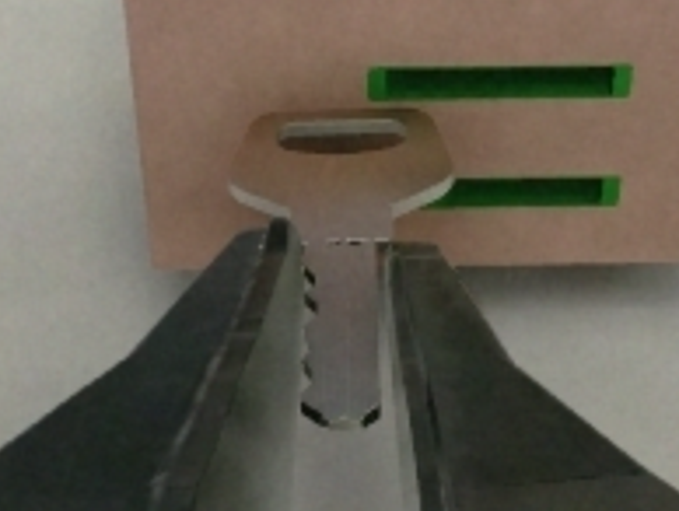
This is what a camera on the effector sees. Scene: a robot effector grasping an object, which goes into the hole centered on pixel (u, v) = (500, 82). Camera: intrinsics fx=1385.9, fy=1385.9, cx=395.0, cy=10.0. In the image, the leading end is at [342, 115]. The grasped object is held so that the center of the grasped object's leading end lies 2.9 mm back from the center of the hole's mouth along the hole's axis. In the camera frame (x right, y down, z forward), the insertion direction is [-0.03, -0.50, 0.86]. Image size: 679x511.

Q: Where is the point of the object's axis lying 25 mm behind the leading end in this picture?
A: [340, 245]
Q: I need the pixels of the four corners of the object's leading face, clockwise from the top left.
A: [255, 111], [427, 105], [427, 118], [256, 124]
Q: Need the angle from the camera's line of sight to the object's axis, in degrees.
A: 33
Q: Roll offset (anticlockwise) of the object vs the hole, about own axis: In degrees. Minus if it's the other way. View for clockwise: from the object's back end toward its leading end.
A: +1
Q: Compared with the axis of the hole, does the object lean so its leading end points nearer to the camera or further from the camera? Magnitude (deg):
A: 1 degree further
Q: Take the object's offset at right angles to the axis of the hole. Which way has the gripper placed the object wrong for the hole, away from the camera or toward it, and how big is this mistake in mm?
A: Away from the camera, 1 mm.
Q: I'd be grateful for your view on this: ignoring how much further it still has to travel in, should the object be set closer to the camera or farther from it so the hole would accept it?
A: closer
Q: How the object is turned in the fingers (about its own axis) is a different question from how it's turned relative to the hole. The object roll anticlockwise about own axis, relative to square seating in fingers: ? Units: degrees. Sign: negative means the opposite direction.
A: -1
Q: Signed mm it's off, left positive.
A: 19 mm
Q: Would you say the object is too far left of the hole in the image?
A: Yes
